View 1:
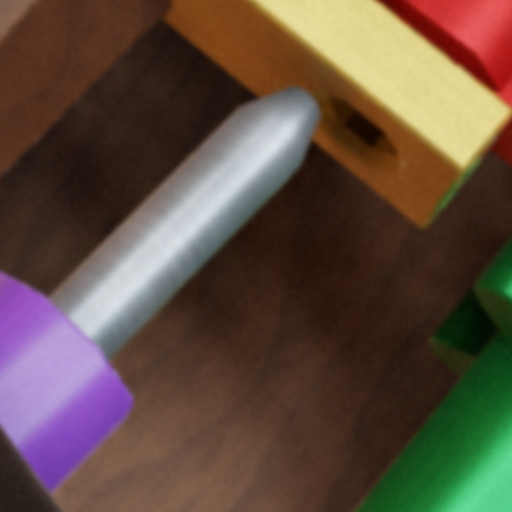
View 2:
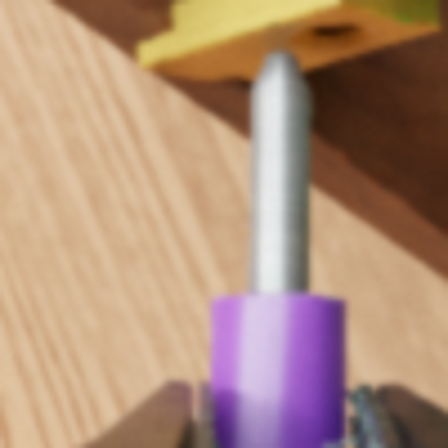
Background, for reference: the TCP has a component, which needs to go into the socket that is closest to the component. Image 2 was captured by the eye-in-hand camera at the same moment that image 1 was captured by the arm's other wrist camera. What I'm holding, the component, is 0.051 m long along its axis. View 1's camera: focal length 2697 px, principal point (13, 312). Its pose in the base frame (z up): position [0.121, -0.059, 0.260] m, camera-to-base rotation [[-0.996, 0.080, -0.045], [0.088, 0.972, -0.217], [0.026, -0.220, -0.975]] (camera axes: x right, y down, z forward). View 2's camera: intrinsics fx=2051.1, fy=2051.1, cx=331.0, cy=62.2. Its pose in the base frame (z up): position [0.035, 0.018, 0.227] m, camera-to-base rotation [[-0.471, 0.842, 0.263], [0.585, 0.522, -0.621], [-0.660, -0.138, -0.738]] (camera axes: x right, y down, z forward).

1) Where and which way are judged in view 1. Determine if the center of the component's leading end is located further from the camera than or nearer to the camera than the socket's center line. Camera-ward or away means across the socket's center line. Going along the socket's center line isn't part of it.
nearer
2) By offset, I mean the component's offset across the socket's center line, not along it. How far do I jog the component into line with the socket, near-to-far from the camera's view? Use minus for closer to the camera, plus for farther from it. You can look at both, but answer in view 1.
+3 mm
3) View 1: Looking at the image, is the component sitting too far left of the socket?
Yes
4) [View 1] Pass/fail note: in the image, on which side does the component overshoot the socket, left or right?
Left
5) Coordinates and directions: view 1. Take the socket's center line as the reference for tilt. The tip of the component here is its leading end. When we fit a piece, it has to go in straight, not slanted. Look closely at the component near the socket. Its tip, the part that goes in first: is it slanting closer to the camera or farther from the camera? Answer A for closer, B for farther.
B
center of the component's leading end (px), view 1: (307, 99)
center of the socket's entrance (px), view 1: (356, 133)
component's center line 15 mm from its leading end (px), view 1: (162, 244)
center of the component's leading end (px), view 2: (281, 53)
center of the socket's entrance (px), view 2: (331, 36)
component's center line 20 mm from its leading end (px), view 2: (279, 250)
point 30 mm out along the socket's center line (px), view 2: (357, 332)
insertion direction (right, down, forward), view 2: [-0.08, -0.96, 0.25]
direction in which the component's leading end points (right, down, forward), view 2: [0.00, -0.97, 0.24]
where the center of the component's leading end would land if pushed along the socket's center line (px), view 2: (280, 40)
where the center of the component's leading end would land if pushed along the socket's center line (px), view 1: (319, 84)
